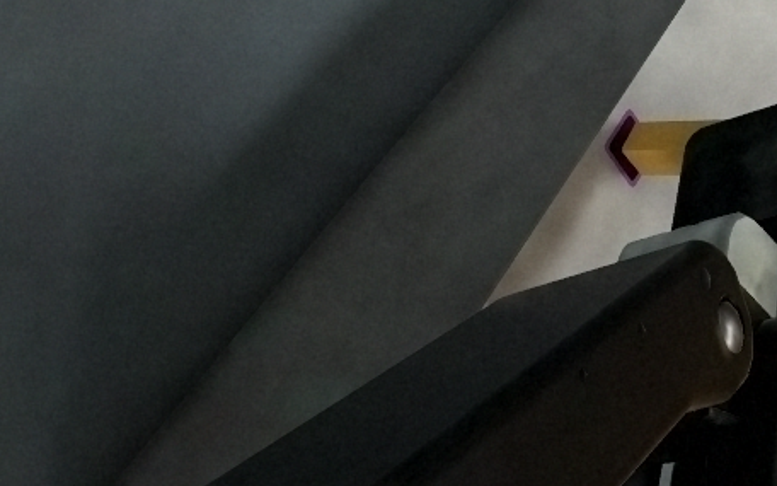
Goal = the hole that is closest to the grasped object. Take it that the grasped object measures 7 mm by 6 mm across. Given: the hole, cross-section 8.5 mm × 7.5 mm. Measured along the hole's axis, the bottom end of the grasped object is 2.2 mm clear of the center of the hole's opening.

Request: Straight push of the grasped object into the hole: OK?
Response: No. Turn the grasped object 5° clockwise, as seen from its rear end. Then slide it straight in.
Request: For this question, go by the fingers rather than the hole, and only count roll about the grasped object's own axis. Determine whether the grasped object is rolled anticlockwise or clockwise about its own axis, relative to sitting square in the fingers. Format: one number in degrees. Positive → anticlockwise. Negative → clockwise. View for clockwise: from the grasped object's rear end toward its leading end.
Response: 0
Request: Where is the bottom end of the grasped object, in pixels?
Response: (639, 148)
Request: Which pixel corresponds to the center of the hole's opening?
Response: (631, 147)
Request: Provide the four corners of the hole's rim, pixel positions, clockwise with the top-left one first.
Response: (629, 113), (653, 148), (632, 182), (607, 147)
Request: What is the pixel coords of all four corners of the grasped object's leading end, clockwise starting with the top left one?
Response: (636, 120), (657, 147), (642, 176), (620, 150)
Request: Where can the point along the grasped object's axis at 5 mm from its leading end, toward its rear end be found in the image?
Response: (662, 148)
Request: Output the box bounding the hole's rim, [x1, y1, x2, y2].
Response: [607, 113, 653, 182]
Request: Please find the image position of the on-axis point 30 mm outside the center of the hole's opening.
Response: (774, 147)
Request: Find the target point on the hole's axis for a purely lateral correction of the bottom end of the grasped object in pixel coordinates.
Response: (640, 147)
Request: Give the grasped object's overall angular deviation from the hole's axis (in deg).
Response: 1
